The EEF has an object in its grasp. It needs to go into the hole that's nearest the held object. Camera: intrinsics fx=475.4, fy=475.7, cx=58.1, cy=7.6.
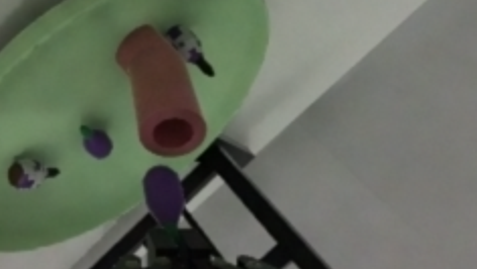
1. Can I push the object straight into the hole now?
No. Swing the object's back end 7° to the near side, pivoting on its leading end. Move the object 9.0 mm right and 9.0 mm to the near side. Then slide it straight in.
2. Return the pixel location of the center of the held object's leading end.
(159, 172)
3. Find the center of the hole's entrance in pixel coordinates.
(172, 133)
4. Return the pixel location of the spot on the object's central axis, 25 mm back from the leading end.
(171, 231)
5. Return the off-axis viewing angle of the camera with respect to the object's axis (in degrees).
56°
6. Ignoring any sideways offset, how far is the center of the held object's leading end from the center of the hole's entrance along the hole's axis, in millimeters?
11.2 mm
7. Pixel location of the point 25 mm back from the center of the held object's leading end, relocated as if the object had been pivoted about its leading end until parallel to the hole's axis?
(169, 226)
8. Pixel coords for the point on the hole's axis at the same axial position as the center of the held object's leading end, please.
(177, 153)
